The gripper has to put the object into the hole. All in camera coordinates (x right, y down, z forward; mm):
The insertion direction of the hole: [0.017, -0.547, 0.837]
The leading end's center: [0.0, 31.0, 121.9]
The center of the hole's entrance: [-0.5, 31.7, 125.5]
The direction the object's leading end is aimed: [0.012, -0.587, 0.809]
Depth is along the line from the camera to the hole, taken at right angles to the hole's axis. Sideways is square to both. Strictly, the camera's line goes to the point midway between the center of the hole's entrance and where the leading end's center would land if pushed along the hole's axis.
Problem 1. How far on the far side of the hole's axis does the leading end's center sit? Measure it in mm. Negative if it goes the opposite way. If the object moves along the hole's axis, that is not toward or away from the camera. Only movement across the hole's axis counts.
-2.6

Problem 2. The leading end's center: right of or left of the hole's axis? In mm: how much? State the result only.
right, 0.5 mm

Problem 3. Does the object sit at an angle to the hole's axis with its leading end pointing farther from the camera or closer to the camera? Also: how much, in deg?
closer, 3°
